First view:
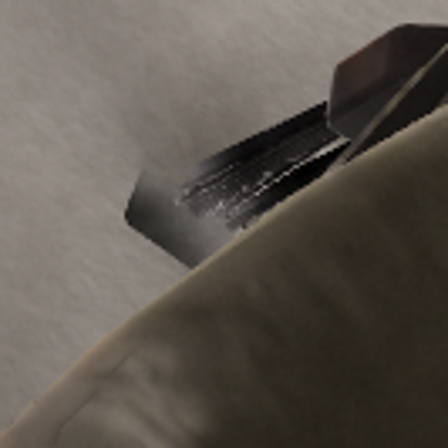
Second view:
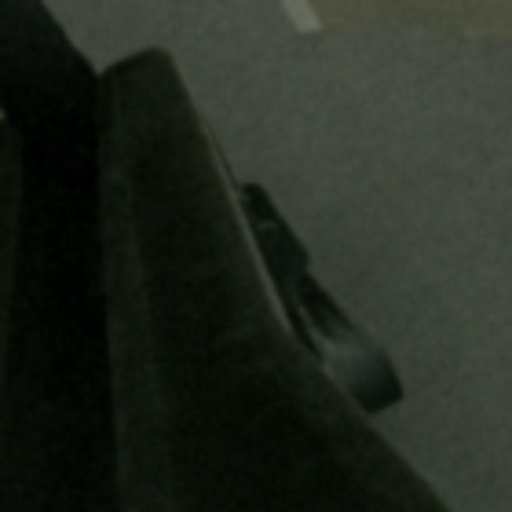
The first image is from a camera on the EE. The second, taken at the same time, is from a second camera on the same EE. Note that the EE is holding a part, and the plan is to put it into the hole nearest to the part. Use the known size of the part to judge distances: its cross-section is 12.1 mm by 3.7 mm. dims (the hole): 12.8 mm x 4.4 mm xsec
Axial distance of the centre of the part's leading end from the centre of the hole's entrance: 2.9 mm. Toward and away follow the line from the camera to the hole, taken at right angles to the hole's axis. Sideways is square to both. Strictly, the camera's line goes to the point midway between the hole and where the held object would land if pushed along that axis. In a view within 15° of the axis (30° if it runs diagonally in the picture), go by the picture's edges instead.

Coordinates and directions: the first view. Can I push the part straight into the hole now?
Not yet. Twist the part 10° clockwise, as seen from its tail end. Then push it straight in.
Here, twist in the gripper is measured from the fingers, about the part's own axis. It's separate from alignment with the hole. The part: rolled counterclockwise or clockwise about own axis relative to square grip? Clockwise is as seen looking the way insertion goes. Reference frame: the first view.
counterclockwise
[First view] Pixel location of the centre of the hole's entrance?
[225, 254]
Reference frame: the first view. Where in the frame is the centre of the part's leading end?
[261, 237]
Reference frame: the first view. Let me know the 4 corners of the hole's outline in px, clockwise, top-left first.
[144, 159], [324, 286], [304, 349], [121, 221]
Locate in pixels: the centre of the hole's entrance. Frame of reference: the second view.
[303, 414]
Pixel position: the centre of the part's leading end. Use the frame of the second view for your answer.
[291, 392]
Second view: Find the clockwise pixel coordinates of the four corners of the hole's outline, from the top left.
[201, 429], [383, 341], [406, 398], [222, 486]
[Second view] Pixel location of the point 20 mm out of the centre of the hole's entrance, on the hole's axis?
[191, 273]
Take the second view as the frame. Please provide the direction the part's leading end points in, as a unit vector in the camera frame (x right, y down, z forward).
[0.36, 0.48, 0.80]
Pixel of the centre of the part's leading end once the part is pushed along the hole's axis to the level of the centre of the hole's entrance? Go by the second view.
[306, 410]
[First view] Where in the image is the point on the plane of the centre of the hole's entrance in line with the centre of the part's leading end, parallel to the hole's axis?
[229, 256]
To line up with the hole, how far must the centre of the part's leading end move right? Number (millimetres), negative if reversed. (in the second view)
0
